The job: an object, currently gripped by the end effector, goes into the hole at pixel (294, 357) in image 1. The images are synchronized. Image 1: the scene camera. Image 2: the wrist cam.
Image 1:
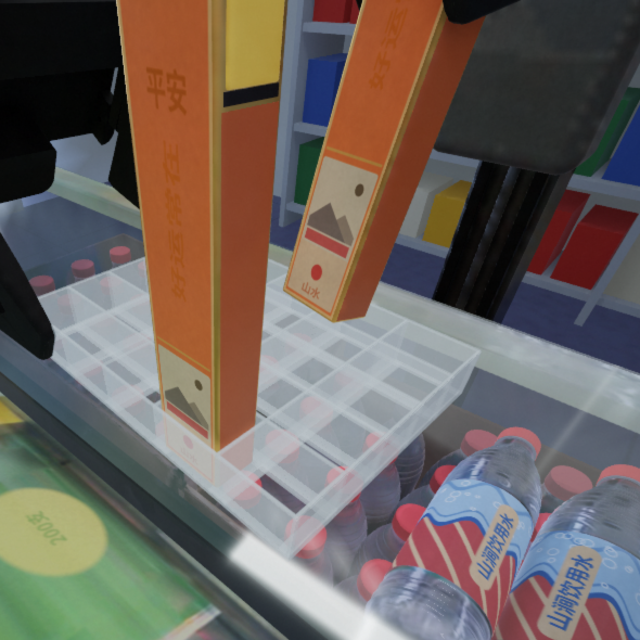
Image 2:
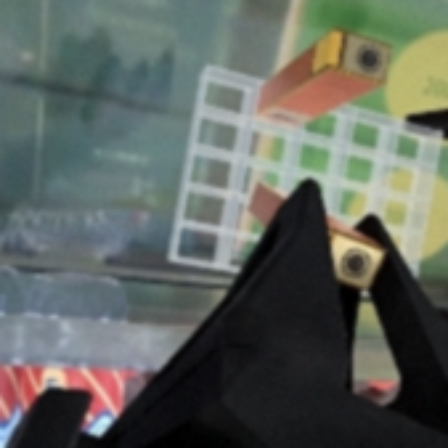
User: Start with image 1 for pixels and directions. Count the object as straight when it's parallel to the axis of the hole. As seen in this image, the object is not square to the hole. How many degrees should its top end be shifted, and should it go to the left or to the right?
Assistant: 9 degrees, to the left
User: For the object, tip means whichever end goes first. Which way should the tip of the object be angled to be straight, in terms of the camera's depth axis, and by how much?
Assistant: Away from the camera, 9°
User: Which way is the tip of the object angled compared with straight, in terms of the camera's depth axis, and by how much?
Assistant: Toward the camera, 9°
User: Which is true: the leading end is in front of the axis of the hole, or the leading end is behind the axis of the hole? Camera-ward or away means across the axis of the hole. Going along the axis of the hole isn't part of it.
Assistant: behind
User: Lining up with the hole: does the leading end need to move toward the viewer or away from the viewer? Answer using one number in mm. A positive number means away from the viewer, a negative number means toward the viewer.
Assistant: -7.9
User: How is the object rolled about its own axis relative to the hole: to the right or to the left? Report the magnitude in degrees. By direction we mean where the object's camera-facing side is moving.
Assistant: 9° left
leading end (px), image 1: (322, 304)
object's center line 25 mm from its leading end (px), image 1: (361, 189)
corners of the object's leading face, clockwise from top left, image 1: (280, 291), (313, 287), (365, 318), (332, 324)
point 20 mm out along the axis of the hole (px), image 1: (305, 279)
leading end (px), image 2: (274, 204)
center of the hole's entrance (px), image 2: (269, 181)
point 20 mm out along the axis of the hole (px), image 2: (286, 176)
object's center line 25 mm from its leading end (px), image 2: (290, 217)
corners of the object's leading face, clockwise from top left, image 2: (257, 180), (302, 198), (290, 227), (245, 210)
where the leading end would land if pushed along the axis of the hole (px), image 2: (266, 205)
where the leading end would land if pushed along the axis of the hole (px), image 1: (316, 340)
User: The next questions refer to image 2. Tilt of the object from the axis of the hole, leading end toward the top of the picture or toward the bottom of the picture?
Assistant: up
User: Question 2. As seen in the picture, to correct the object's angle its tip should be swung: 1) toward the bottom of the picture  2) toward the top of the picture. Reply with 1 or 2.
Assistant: 1
